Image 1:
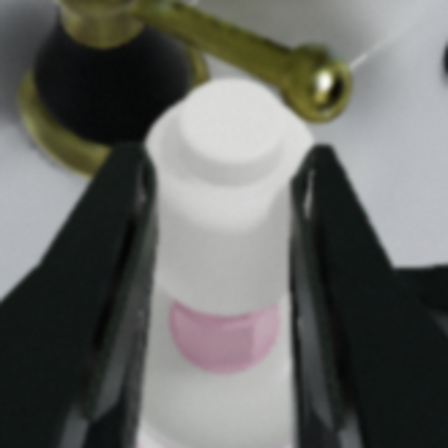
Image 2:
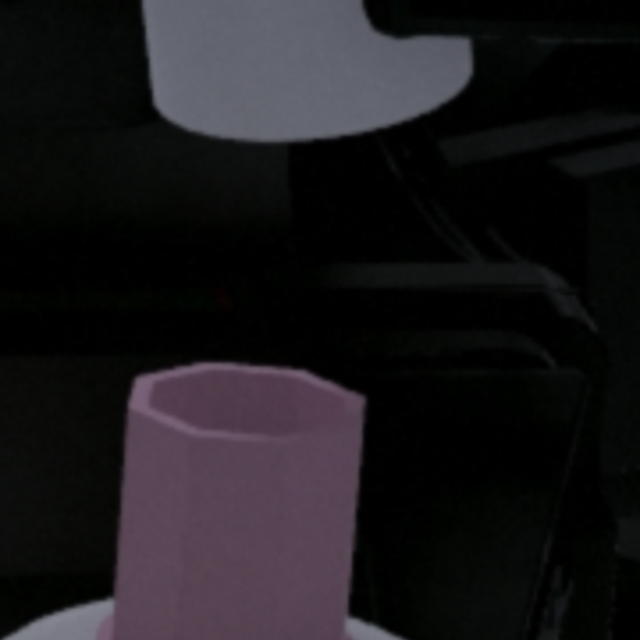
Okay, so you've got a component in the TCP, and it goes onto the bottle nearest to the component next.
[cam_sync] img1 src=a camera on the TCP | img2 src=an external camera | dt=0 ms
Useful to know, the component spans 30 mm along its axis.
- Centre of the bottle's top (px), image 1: (223, 280)
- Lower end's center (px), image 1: (226, 245)
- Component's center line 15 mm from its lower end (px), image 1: (229, 184)
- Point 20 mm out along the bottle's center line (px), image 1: (221, 232)
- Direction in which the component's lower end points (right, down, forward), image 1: [-0.01, 0.64, 0.76]
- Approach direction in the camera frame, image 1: [0.02, 0.49, 0.87]
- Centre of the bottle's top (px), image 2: (249, 401)
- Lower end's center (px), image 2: (312, 81)
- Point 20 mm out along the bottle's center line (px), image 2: (270, 145)
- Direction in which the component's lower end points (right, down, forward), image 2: [0.11, 0.90, 0.42]
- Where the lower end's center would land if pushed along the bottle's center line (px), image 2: (286, 393)
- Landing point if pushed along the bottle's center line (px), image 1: (227, 302)

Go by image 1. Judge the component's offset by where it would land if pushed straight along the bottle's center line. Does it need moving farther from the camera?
Yes.

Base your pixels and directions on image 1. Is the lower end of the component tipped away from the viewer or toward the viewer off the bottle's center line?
Toward

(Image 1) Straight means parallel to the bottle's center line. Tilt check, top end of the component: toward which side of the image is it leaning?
Right

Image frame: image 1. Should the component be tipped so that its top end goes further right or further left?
left

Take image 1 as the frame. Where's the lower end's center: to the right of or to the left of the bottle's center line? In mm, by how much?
0.6 mm right

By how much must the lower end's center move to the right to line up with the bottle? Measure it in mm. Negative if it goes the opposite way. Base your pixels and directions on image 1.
-0.6

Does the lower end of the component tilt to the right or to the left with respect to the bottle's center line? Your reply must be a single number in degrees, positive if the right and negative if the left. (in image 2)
+10

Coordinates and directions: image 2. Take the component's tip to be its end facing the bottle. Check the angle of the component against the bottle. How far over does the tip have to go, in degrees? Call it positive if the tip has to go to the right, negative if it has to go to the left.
-10°

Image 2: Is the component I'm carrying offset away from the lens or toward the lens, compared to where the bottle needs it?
It's offset away from the lens.

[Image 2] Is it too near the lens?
No
